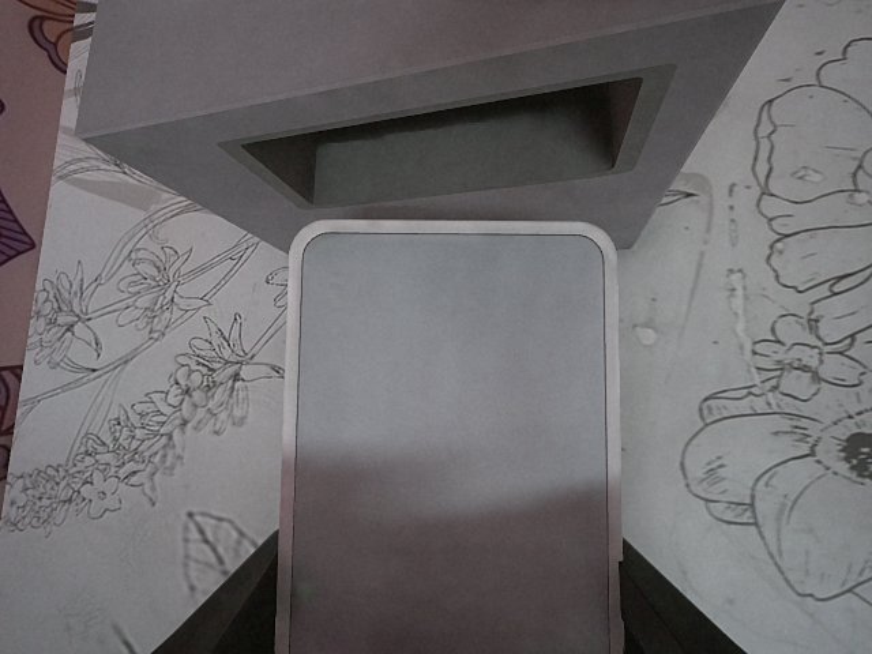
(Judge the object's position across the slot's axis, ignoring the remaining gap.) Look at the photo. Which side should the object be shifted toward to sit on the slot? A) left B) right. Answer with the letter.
A
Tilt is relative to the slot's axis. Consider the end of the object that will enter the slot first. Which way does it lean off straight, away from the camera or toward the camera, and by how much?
Toward the camera, 5.5°
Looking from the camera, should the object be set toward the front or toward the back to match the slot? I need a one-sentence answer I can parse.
It should be set toward the front.
